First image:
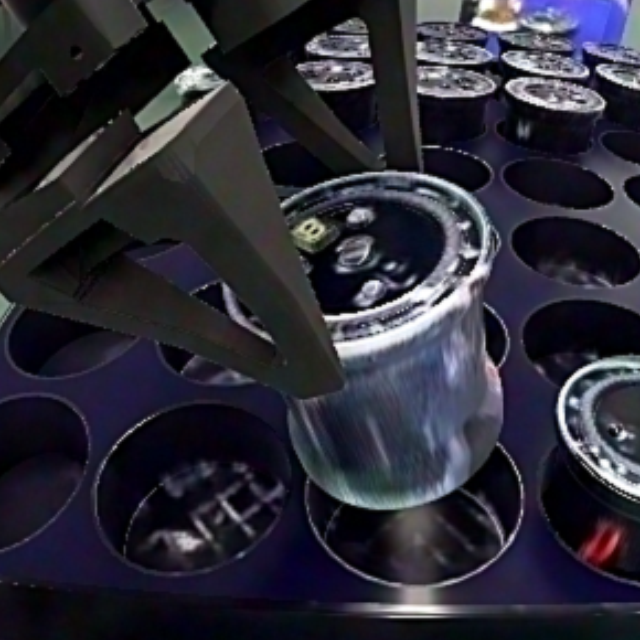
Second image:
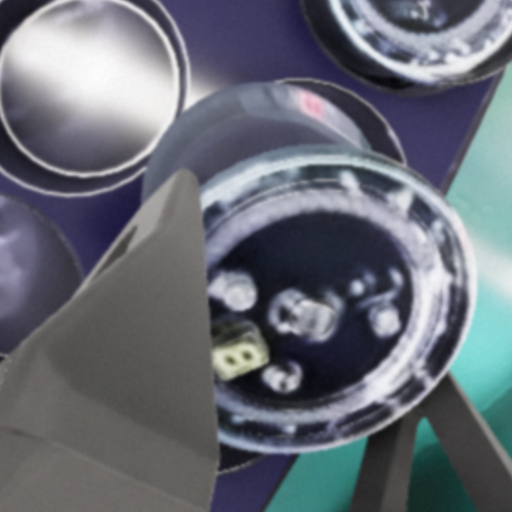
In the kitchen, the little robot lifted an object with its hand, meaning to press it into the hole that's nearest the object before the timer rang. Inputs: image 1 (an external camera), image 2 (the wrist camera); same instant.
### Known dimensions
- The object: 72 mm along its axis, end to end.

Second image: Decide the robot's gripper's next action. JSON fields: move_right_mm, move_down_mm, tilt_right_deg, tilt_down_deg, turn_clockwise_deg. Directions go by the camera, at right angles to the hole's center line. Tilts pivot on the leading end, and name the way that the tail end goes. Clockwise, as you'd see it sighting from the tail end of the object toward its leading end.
{"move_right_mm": 16.5, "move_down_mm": 1.6, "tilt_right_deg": -1, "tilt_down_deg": -12, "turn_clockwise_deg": 0}
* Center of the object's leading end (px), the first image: (398, 419)
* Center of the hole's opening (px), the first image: (413, 490)
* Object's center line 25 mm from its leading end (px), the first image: (384, 368)
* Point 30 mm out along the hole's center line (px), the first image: (415, 427)
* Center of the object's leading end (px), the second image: (259, 196)
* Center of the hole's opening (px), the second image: (301, 192)
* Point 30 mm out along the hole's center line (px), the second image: (322, 207)
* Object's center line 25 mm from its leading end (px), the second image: (274, 229)
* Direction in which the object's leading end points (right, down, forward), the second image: [-0.16, -0.44, 0.89]
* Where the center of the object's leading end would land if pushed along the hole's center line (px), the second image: (252, 188)
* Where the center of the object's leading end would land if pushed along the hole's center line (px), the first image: (397, 455)
